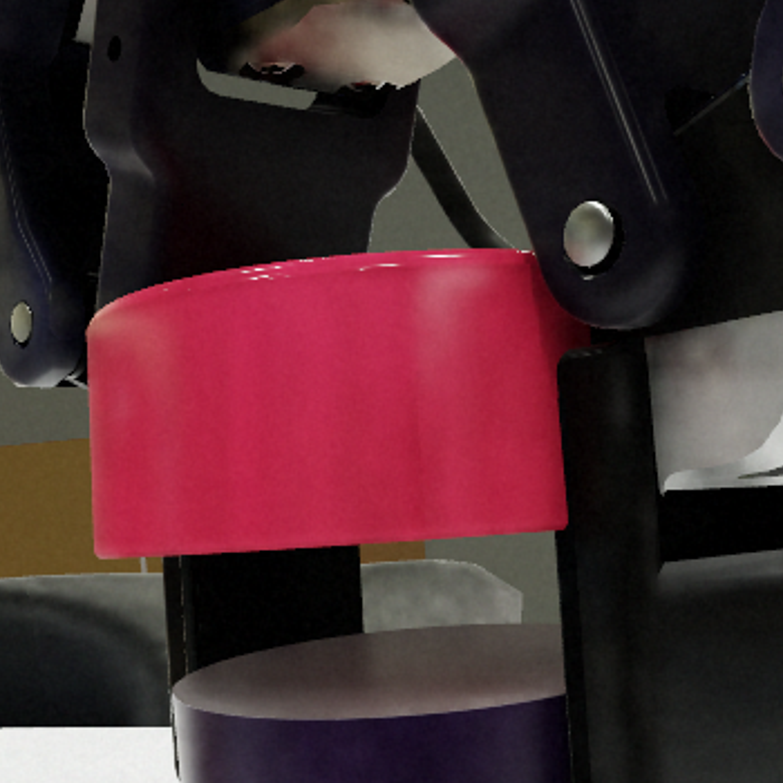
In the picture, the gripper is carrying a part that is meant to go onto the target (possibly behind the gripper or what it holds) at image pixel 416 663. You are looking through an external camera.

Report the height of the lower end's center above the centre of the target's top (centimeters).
1.09 cm

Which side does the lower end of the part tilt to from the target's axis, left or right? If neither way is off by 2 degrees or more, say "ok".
ok

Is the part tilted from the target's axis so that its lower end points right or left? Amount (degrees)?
left, 1 degree

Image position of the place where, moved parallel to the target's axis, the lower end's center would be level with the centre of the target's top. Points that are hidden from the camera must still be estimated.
[400, 662]

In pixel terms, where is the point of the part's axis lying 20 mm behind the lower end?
[373, 310]

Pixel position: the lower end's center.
[389, 538]

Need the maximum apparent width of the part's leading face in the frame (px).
592 px

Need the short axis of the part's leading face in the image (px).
11 px

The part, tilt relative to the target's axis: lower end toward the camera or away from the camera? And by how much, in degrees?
toward, 4 degrees

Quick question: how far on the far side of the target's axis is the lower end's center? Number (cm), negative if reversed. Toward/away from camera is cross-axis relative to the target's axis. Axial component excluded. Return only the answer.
0.13

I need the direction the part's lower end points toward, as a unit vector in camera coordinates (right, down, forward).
[0.07, 1.00, -0.06]

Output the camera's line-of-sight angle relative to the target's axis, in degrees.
80 degrees

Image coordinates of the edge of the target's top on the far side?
[412, 628]
